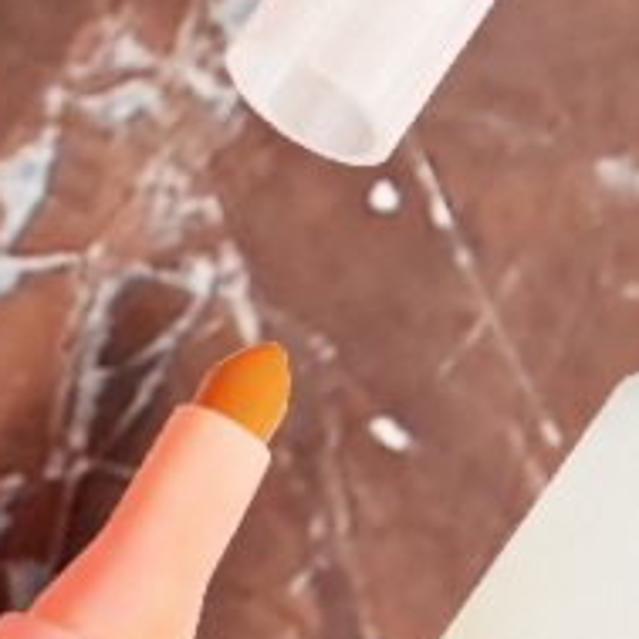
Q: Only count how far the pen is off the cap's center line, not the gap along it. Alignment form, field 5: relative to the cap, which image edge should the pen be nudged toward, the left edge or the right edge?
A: Left edge

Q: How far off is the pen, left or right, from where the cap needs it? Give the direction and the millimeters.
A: 7.7 mm right

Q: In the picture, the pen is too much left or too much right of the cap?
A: Too much right

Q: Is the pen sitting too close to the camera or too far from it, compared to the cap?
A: Too close

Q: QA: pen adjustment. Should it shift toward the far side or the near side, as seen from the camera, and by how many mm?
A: Far side, 2.5 mm

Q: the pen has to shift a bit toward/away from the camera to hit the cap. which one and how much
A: away, 2.5 mm

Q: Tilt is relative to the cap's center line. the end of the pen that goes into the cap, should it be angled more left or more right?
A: right

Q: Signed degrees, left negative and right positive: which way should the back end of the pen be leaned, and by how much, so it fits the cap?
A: -4°
